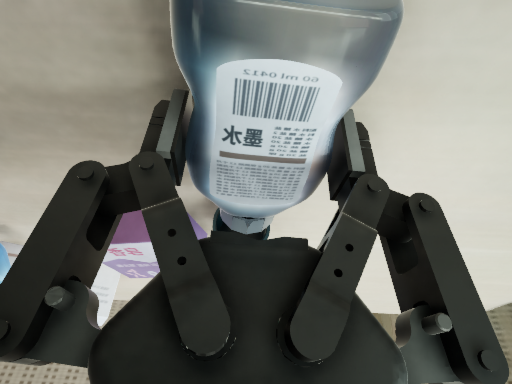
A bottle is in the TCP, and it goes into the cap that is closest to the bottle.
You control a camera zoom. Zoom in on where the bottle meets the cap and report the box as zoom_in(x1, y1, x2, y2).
zoom_in(110, 10, 380, 280)
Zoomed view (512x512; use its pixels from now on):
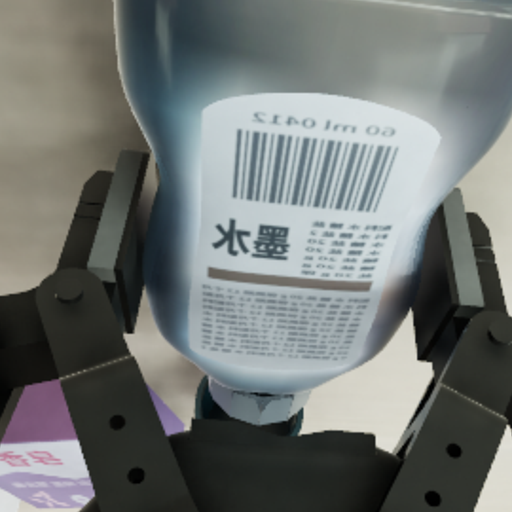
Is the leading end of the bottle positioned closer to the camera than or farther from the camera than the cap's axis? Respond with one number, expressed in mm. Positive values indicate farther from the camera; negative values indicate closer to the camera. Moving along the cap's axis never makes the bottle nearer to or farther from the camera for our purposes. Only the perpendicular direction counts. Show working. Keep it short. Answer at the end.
Leading end at (260, 376), cap at (249, 405)
Gap along the axis ≈ 24.1 mm
Pushed straight in, it lands at (255, 410)
Its miss has a component of 4.0 px closer to the camera
Scale that way ≈ 2.46 px/mm
Offset = 4.0 / 2.46 = 1.6 mm
=> -1.6
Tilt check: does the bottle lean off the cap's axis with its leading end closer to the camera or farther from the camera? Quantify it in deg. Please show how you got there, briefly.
If it were straight, the bottle would be seen about 31° from end-on
It's seen about 30° from end-on
Its tail end leans 31 - 30 = 1° closer to the camera, so its leading end points farther from the camera
=> farther, 1°
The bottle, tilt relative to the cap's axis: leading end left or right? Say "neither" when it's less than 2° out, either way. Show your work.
Leading end at (260, 376)
50 mm back along its center line: (279, 278)
If it were straight, that would be at (275, 274)
The difference has a component of 3.9 px right
At about 3.95 px/mm, that's 3.9 / 3.95 = 1.0 mm
Its tail end leans asin(1.0 / 50) = 1° that way, so its leading end points left
=> neither
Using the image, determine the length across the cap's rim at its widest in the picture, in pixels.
96 px
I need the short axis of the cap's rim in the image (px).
83 px
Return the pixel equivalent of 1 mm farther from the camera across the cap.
2.5
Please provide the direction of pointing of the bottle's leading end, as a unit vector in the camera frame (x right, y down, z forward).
[-0.12, 0.54, 0.83]
